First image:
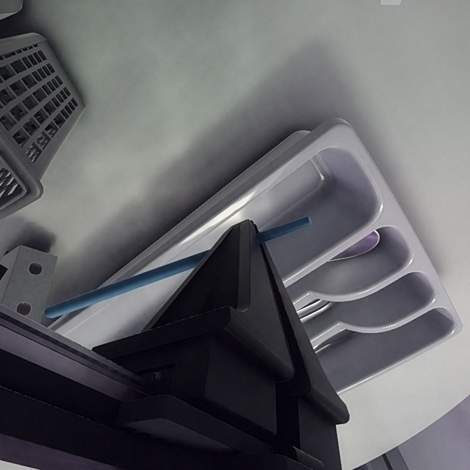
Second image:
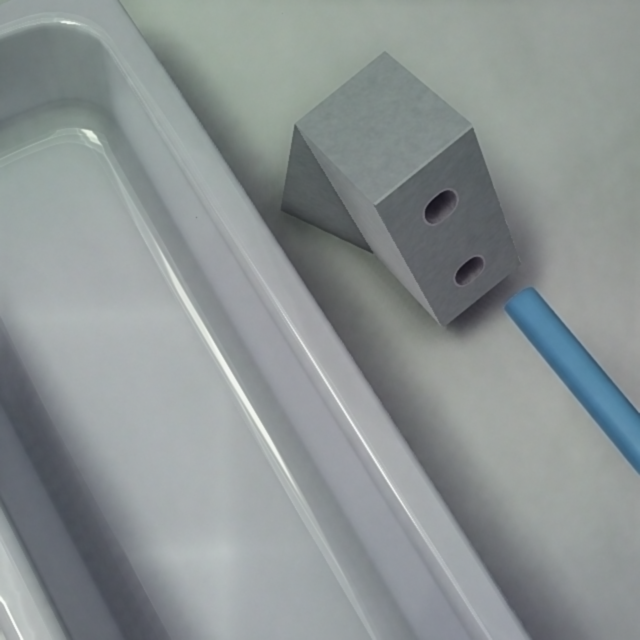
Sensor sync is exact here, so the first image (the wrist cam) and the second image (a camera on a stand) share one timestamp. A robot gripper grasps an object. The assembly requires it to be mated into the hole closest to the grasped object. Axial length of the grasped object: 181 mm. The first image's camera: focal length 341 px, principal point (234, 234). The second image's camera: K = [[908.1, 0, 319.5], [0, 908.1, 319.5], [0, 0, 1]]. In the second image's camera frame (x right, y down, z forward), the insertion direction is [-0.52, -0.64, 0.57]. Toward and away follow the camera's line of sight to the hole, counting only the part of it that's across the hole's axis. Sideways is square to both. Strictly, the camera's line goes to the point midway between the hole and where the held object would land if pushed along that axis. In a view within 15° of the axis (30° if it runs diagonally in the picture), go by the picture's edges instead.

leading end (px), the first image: (50, 312)
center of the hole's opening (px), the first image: (23, 309)
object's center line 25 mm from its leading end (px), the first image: (73, 304)
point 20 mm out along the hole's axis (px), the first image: (36, 304)
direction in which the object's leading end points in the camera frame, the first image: [-0.82, 0.31, 0.48]
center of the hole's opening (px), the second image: (440, 207)
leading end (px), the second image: (518, 298)
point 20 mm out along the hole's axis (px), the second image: (494, 258)
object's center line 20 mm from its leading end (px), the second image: (578, 371)
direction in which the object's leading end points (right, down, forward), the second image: [-0.47, -0.71, 0.52]
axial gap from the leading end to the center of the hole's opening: 35.6 mm
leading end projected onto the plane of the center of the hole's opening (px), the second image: (418, 201)
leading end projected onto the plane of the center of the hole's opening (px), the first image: (27, 320)
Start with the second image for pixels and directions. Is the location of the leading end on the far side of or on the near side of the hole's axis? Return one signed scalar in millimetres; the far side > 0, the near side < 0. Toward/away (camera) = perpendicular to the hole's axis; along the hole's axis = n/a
-8.1
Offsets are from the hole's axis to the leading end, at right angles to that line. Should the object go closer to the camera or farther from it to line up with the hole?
Farther
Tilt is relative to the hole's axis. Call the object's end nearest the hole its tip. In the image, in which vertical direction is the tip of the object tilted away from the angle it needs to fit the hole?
Up
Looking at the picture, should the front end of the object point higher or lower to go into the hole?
lower
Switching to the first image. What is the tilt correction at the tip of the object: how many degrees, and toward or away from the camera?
6.0° away from the camera
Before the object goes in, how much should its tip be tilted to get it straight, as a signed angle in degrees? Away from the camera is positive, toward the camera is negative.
+6.0°
